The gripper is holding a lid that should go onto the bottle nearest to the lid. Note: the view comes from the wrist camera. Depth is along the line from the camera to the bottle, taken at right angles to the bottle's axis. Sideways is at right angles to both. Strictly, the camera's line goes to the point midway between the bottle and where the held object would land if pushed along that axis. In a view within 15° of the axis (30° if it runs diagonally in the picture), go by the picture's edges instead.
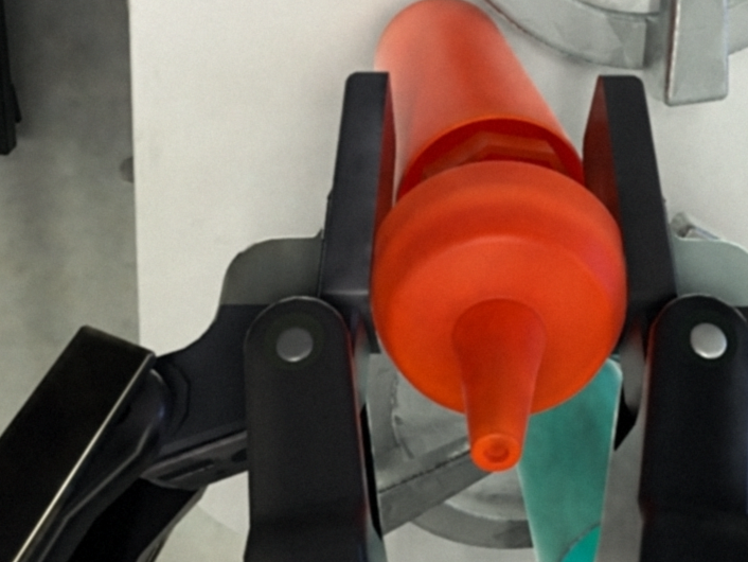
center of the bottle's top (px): [503, 225]
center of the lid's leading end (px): [498, 277]
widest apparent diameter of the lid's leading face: 259 px
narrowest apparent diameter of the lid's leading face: 221 px
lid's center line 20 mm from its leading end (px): [504, 369]
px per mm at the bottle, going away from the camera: 5.3
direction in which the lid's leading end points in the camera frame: [-0.02, -0.42, 0.91]
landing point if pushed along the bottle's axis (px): [468, 208]
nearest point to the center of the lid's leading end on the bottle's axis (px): [539, 296]
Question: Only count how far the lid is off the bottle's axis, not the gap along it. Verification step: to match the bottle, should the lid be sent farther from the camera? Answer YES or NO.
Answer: YES
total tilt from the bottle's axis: 11 deg
